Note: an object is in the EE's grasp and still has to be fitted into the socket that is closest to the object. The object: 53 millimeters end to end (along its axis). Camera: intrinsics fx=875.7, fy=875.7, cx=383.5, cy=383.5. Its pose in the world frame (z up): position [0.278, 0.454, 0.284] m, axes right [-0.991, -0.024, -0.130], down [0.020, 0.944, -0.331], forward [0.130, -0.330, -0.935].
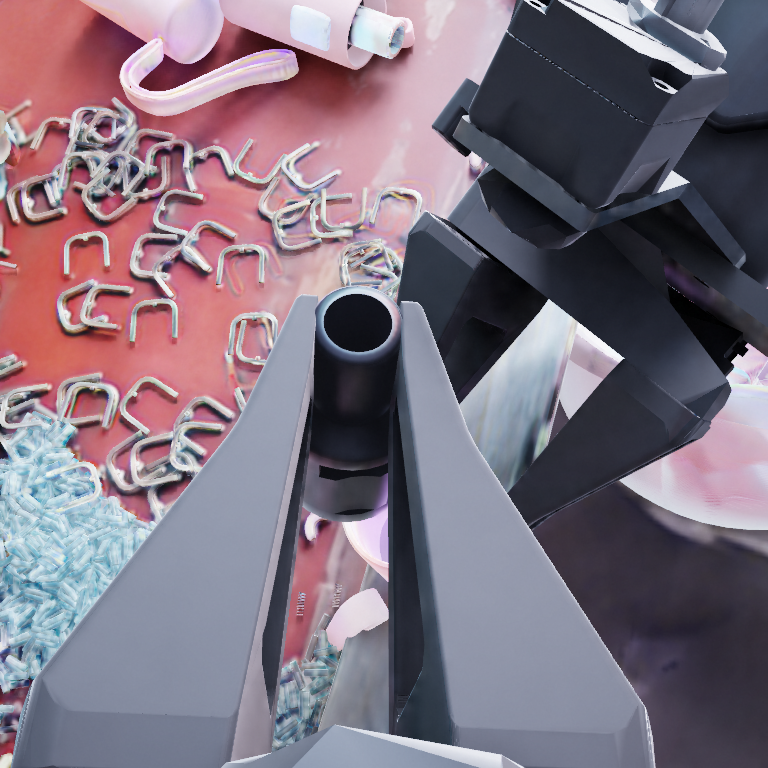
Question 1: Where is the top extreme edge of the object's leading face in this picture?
[346, 400]
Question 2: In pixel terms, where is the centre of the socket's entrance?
[404, 505]
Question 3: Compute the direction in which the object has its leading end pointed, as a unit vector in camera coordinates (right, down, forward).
[-0.07, 0.47, 0.88]
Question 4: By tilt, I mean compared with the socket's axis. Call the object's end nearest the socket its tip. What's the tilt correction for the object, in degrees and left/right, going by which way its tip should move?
11° right
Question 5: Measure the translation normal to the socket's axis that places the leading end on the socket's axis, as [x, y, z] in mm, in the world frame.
[-8.4, 2.8, 0.0]
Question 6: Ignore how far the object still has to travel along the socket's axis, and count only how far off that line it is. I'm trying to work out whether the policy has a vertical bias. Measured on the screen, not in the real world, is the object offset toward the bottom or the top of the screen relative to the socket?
Top
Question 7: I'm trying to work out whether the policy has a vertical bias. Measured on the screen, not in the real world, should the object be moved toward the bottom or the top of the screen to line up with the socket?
Bottom
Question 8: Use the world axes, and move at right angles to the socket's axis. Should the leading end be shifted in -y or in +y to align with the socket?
+y
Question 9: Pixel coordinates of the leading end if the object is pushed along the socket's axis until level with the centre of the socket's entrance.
[369, 493]
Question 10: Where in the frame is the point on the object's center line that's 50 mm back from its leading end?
[357, 331]
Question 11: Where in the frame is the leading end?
[346, 459]
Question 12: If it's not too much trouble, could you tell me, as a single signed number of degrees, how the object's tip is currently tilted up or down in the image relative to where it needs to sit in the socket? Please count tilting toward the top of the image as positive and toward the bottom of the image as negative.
-9°
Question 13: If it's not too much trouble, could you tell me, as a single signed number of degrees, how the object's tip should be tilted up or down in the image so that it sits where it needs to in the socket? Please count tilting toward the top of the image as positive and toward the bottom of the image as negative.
+9°
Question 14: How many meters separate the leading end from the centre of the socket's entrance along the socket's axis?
Hard to tell from nearly end-on: about 0.0260 to 0.0480 m. A side view would settle it.
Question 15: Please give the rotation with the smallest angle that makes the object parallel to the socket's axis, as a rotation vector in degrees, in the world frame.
[-9, 11, 0]
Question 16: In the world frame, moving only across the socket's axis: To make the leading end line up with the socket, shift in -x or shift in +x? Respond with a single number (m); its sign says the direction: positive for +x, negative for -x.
-0.0084
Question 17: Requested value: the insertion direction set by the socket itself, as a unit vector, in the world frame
[0.00, 0.00, -1.00]
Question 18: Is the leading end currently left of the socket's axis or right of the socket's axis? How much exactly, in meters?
Left, 0.0084 m
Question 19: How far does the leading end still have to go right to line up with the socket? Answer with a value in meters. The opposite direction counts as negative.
0.0084
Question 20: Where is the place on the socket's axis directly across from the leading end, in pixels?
[386, 472]
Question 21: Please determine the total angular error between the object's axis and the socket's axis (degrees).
14 degrees
